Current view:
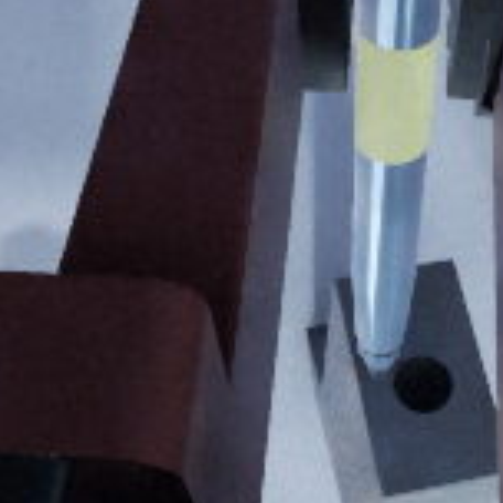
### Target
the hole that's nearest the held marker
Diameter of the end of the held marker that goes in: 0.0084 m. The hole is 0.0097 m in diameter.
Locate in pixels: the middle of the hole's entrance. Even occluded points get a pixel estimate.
(423, 384)

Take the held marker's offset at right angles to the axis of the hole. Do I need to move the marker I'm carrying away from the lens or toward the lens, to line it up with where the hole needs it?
I need to move it away from the lens.

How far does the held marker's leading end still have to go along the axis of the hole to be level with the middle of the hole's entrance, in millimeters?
10.7 mm

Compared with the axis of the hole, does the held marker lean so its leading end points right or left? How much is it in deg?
5.6 degrees right

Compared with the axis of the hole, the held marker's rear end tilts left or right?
left

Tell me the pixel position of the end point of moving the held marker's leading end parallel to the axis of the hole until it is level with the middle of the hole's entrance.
(372, 397)

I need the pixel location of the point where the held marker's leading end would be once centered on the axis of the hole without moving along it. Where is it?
(431, 359)

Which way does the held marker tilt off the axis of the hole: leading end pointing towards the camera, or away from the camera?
towards

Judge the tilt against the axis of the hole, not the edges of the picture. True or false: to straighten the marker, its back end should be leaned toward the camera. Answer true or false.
true

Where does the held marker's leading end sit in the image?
(378, 373)
